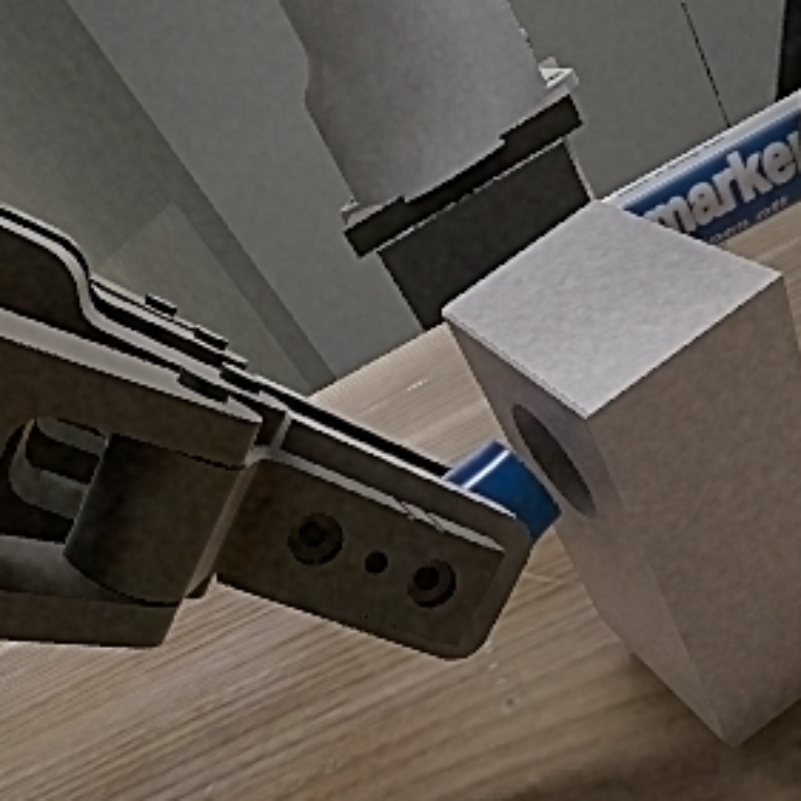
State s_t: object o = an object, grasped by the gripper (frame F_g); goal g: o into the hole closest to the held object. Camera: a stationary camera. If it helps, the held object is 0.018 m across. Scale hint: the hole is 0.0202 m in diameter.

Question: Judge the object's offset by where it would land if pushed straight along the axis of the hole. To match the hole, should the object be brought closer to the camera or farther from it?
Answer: Closer
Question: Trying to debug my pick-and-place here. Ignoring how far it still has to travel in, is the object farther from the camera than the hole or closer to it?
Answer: Farther
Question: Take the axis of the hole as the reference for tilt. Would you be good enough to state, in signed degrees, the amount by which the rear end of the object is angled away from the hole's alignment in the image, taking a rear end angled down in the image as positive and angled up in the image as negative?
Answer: +7°
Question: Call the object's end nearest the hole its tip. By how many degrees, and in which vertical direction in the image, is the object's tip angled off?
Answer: 7° up
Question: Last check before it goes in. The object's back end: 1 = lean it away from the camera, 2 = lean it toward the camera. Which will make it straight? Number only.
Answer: 2
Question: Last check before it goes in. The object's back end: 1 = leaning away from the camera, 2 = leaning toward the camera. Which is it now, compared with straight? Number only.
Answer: 1
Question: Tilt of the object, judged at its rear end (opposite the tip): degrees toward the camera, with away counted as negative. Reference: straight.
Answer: -3°
